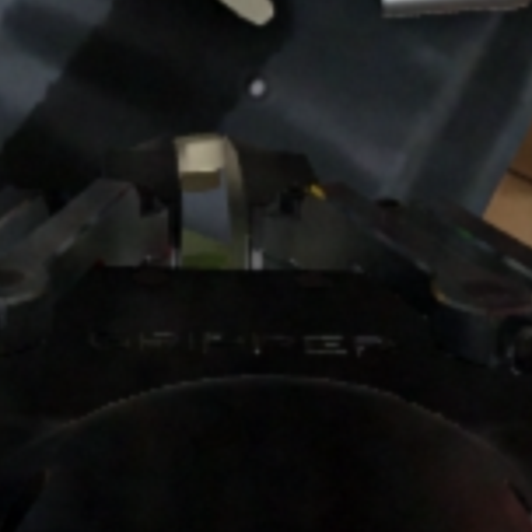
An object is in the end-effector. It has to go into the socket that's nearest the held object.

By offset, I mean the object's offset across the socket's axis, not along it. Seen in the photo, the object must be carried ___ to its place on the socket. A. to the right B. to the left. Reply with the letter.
B
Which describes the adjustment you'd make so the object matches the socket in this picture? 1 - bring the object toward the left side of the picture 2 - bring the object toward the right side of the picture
1
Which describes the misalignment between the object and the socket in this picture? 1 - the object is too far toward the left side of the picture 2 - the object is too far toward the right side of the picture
2
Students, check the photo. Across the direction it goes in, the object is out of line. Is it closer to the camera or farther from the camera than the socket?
Farther
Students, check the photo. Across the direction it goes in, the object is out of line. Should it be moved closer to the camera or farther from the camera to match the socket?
Closer
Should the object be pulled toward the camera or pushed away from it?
pulled
